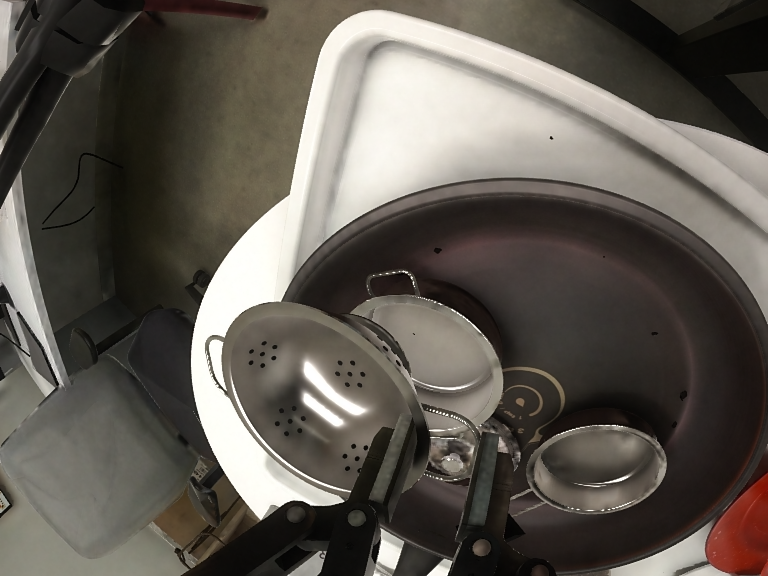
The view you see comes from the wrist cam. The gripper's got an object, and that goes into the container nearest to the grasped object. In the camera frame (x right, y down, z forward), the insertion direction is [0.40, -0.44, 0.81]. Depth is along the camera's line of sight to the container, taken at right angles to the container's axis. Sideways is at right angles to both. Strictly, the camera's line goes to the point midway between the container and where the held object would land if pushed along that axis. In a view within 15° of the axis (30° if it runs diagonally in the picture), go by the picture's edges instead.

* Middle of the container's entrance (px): (414, 373)
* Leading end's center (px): (356, 366)
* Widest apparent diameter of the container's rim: 159 px
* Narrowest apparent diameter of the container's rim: 116 px
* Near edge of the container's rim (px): (454, 319)
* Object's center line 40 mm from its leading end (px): (312, 415)
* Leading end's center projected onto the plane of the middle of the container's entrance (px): (383, 331)
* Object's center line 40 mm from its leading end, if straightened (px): (313, 422)
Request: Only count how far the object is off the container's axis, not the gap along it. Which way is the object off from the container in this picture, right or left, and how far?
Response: Left, 27.2 mm
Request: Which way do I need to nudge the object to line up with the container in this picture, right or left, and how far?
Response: Right, 27.2 mm
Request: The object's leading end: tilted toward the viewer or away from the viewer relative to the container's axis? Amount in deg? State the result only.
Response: Away, 5°
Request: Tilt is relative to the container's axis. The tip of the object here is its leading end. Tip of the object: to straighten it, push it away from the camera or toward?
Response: Toward
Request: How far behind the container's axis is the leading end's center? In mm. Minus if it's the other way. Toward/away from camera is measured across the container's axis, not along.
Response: -13.9
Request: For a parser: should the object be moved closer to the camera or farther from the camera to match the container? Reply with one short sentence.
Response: It should be moved farther from the camera.
